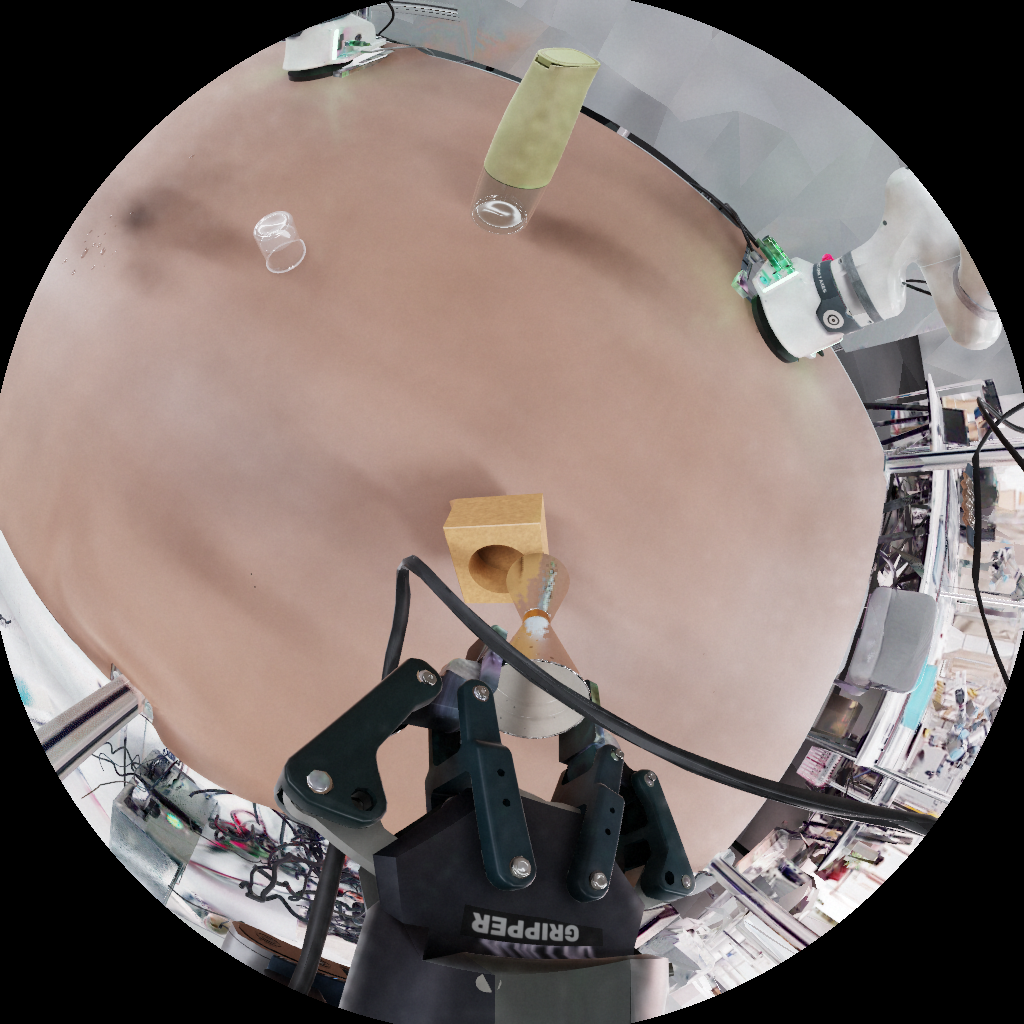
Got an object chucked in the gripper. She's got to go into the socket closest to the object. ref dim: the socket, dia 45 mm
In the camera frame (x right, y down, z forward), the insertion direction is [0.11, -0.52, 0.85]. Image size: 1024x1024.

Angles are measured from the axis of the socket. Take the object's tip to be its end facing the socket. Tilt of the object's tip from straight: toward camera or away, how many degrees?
Away, 17°
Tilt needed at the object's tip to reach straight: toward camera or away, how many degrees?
Toward, 17°
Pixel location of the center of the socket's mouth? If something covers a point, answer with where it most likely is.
(499, 570)
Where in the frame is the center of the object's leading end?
(538, 582)
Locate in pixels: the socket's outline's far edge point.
(497, 592)
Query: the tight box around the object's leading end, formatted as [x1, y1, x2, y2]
[506, 552, 569, 609]
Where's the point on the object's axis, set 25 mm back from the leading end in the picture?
(537, 599)
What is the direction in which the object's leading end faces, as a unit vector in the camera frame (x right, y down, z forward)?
[0.08, -0.26, 0.96]
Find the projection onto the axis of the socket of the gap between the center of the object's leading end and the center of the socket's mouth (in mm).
7.1
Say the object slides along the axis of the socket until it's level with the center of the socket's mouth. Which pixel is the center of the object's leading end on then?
(538, 575)
